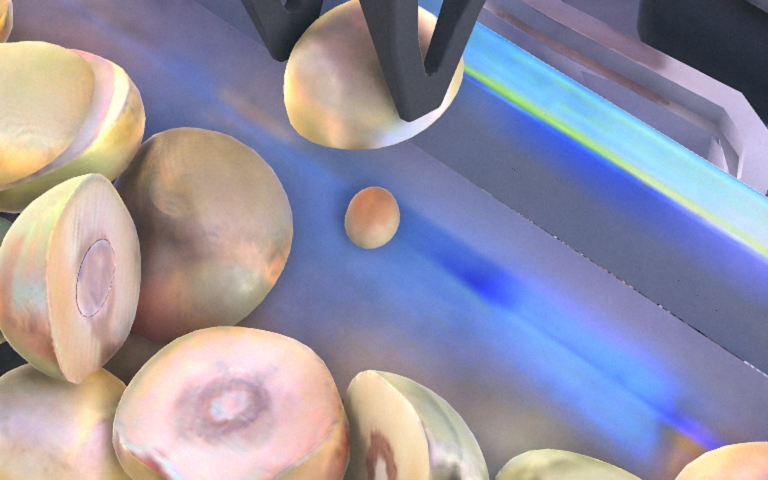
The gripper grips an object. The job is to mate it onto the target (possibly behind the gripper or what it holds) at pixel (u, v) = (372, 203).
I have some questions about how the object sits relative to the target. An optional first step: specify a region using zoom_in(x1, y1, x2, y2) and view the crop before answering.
zoom_in(190, 0, 550, 360)
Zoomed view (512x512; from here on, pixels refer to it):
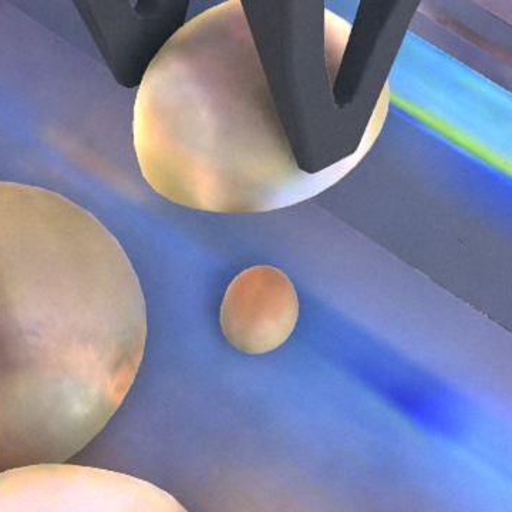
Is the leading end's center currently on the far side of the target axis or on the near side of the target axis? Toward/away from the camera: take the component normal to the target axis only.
far side
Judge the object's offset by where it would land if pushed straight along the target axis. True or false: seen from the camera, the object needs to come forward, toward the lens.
True
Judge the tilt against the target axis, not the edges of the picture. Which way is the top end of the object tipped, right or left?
It's tipped left.
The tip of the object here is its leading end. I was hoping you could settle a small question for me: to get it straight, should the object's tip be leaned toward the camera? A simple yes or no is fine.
No
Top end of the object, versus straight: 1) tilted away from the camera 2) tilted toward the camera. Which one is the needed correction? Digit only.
2
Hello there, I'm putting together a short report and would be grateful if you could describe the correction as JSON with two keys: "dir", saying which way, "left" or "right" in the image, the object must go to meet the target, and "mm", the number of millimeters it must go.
{"dir": "left", "mm": 1}
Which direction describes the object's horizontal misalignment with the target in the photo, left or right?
Right
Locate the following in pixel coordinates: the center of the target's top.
[258, 289]
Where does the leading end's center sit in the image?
[262, 121]
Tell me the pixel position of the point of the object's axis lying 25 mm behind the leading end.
[233, 35]
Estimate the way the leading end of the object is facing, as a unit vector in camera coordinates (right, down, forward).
[0.24, 0.65, 0.72]
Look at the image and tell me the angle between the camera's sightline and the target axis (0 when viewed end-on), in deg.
38 degrees
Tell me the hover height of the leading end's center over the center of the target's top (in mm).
52 mm
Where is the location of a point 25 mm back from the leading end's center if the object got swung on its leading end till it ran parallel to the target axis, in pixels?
[261, 41]
